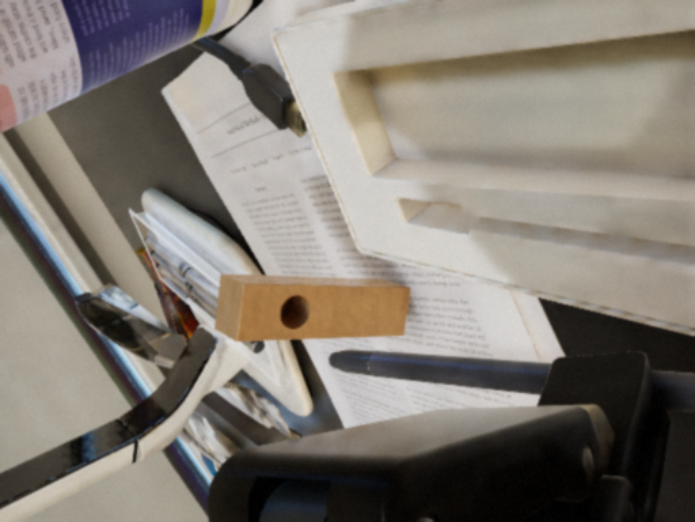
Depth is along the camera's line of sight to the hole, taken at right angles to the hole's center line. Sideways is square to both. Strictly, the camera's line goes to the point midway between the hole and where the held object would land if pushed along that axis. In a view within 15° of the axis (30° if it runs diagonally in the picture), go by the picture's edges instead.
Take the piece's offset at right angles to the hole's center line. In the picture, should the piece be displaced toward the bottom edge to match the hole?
No

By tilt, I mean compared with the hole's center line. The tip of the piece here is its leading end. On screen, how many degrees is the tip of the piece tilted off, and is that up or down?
13.9°, down

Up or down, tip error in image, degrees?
Down 13.9°
